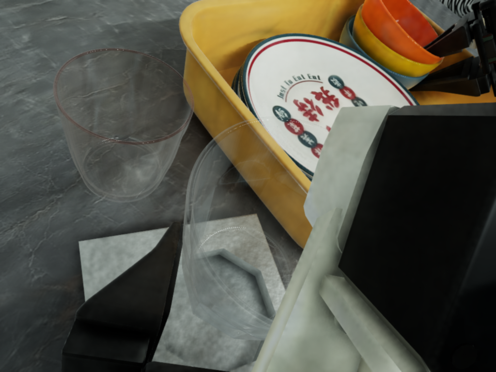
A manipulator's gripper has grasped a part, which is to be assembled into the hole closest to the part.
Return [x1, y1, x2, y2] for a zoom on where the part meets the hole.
[100, 122, 350, 372]
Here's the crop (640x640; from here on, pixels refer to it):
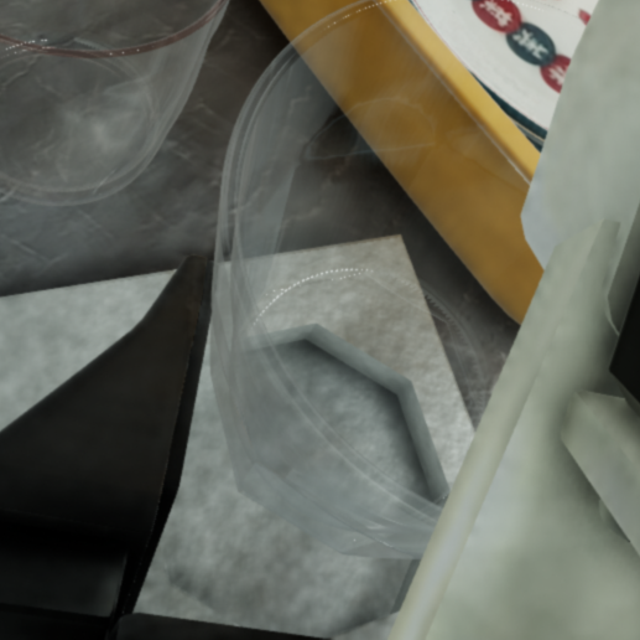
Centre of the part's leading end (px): [351, 400]
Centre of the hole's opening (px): [302, 470]
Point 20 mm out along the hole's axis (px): [328, 444]
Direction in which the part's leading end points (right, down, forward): [-0.29, 0.49, 0.82]
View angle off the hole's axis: 21°
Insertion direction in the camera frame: [-0.33, 0.54, 0.78]
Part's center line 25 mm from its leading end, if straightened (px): [389, 359]
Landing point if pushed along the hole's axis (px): [337, 415]
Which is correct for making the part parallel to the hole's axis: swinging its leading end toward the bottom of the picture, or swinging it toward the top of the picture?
Down
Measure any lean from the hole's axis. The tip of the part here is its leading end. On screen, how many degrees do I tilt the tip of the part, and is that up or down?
4°, down
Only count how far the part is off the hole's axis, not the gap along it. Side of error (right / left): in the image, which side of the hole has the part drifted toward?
Right
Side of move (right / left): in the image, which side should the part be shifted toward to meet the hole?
Left
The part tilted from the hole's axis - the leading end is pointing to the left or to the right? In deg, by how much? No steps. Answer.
2° right
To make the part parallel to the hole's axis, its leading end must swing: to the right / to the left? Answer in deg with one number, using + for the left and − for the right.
2
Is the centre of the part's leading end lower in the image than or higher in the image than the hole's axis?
Higher
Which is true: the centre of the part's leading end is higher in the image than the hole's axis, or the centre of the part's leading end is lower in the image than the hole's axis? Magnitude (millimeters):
13.3 mm higher
